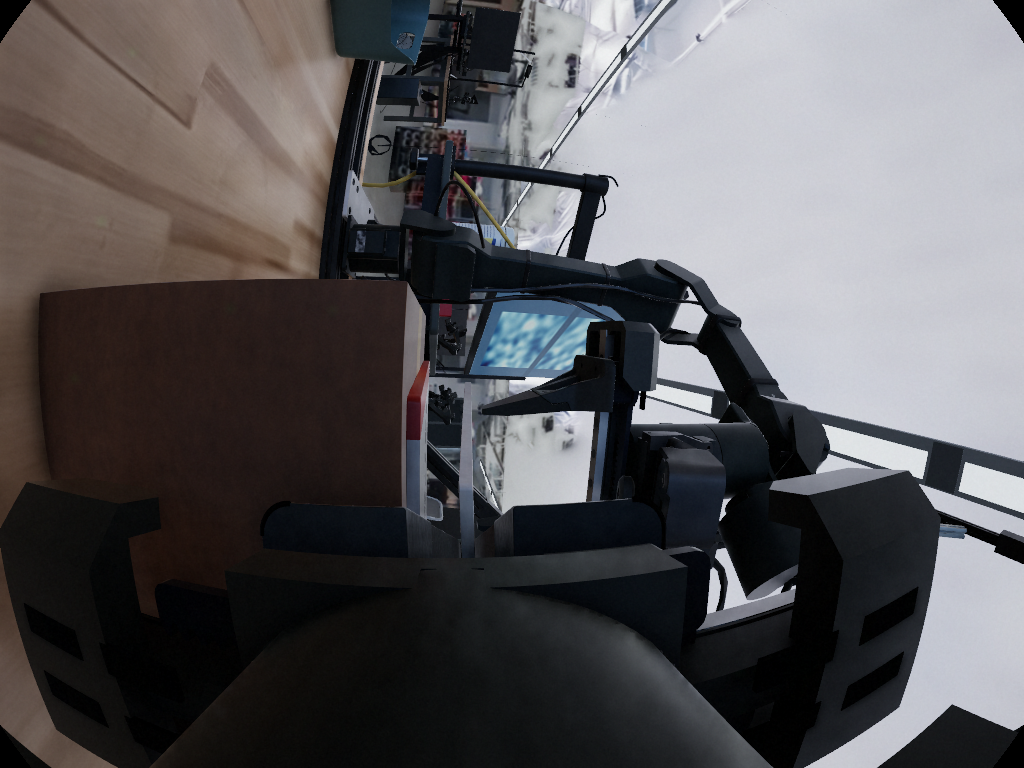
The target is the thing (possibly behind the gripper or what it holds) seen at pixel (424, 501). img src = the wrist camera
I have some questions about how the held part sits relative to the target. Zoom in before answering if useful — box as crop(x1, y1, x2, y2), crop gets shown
crop(100, 188, 680, 768)
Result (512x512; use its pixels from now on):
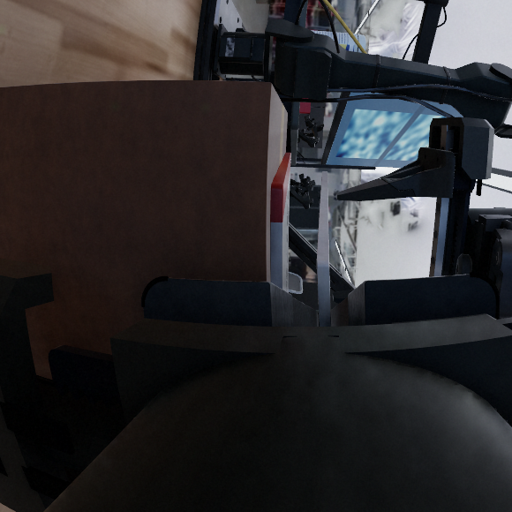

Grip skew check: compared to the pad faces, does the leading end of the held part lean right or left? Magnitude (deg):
Hard to tell from this view: somewhere between 105° left and 71° left. I'd look again from closer, or from another side.

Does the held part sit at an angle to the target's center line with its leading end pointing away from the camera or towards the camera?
Away

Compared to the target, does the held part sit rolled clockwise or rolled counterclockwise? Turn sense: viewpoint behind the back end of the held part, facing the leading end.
Counterclockwise

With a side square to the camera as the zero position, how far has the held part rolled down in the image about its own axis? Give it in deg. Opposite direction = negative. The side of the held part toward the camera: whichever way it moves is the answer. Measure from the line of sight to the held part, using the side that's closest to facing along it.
31

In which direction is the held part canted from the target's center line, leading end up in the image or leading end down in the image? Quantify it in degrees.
1° down

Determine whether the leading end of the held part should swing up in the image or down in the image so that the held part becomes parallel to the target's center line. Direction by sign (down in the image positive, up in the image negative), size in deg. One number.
-1
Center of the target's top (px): (286, 276)
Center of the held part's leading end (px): (323, 304)
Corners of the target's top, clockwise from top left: (291, 151), (290, 468), (288, 310), (283, 183)
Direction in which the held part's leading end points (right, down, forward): [-1.00, 0.01, -0.10]
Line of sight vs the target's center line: 89°
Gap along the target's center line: 21 mm
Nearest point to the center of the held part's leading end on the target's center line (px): (324, 276)
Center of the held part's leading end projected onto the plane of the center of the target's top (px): (286, 304)
